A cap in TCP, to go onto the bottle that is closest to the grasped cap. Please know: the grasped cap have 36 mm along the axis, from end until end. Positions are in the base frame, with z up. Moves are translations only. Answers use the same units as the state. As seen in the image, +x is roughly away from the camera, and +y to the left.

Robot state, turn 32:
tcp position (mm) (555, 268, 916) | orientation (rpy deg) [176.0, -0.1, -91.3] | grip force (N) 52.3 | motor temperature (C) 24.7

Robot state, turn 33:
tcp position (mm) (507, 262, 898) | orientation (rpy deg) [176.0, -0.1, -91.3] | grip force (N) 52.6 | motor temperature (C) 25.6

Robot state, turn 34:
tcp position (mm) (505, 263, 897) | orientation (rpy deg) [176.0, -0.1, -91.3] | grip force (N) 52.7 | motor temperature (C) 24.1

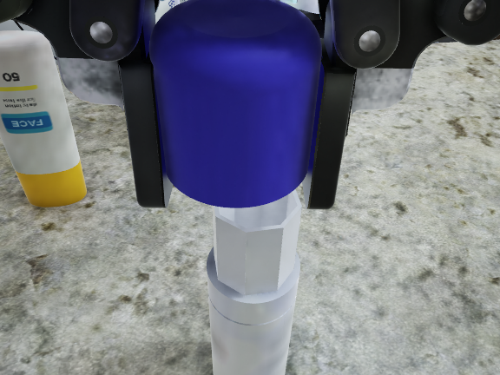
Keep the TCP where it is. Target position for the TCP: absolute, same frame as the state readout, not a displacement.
(505, 263, 897)
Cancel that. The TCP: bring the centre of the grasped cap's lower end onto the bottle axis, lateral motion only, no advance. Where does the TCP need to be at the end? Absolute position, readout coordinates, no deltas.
(524, 257, 897)
